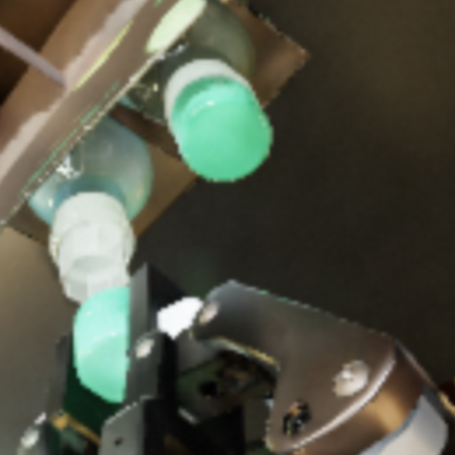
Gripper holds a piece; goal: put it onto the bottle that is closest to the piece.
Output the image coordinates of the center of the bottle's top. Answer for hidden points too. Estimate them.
(94, 278)
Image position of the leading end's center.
(119, 323)
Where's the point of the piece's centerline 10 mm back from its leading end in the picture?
(122, 345)
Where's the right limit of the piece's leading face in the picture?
(163, 319)
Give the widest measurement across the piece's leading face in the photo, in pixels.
88
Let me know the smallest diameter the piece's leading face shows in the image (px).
70
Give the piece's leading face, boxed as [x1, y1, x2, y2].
[75, 286, 162, 357]
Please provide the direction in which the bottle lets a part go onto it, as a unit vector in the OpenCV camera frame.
[-0.04, -0.63, 0.78]
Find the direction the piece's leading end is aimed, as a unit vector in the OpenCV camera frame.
[-0.05, -0.62, 0.78]
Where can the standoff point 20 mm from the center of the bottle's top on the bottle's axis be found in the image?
(96, 319)
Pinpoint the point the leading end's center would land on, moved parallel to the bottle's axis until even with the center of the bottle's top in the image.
(115, 291)
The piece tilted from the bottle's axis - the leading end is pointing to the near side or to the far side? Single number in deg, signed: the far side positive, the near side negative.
0
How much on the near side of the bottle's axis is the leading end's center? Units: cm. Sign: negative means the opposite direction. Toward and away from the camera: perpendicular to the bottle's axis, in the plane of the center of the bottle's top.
-0.55
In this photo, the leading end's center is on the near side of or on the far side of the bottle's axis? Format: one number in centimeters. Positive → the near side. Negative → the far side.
-0.55
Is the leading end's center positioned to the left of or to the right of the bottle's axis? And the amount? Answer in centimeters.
0.60 cm right
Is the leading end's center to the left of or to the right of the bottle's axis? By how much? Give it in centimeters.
0.60 cm right
